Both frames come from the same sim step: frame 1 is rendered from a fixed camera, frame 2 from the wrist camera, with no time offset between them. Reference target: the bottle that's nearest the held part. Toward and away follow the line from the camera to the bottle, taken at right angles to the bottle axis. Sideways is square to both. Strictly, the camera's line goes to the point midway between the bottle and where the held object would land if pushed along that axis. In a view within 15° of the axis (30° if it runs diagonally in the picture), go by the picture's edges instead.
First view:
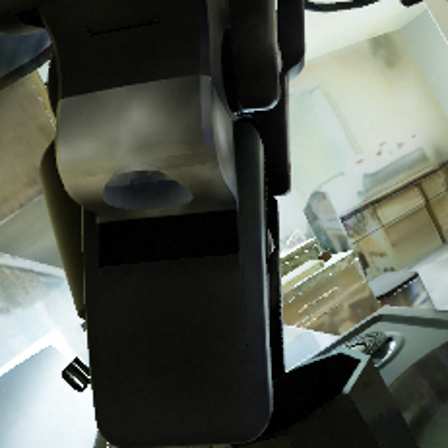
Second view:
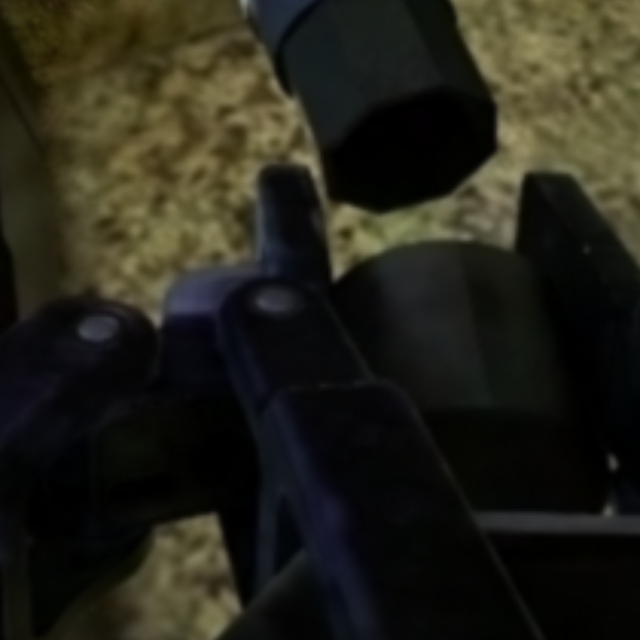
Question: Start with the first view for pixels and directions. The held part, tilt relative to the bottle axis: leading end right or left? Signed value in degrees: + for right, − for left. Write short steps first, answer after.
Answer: Leading end at (177, 284)
10 mm back along its center line: (157, 225)
If it were straight, that would be at (144, 229)
The difference has a component of 13.2 px right
At about 6.46 px/mm, that's 13.2 / 6.46 = 2.0 mm
Its rear end leans asin(2.0 / 10) = 12° that way, so its leading end points left
Answer: -12

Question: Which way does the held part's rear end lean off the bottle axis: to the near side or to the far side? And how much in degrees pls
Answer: 11° to the far side

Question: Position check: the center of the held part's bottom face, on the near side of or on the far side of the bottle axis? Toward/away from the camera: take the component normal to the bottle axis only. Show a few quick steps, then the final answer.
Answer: The first view: leading end at (177, 284), bottle at (293, 394)
The second view: leading end at (436, 330), bottle at (409, 153)
Let g be the gap along the axis, d the offset away from the first view's camera, and s the offset to the right in the first view
s ≈ -6.5 mm
In the first view it looks 23.8 mm out along the axis: 0.95 g + 0.32 d + 0.01 s = 23.8
In the second view it looks -5.7 mm across the axis (right is positive): -0.97 d + 0.25 s = -5.7
Solving: g = 23.7 mm, d = 4.2 mm
Answer: Far side
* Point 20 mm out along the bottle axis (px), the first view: (226, 284)
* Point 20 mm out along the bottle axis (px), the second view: (459, 270)
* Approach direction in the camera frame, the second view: [-0.19, -0.70, 0.69]
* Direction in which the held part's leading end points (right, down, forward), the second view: [0.03, -0.58, 0.82]
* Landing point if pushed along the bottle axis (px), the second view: (381, 188)
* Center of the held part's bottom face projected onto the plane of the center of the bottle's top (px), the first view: (255, 408)

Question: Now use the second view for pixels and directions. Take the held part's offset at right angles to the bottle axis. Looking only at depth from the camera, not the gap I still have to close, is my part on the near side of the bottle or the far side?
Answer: It's on the far side.

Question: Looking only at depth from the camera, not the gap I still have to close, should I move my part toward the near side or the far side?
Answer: Toward the near side.
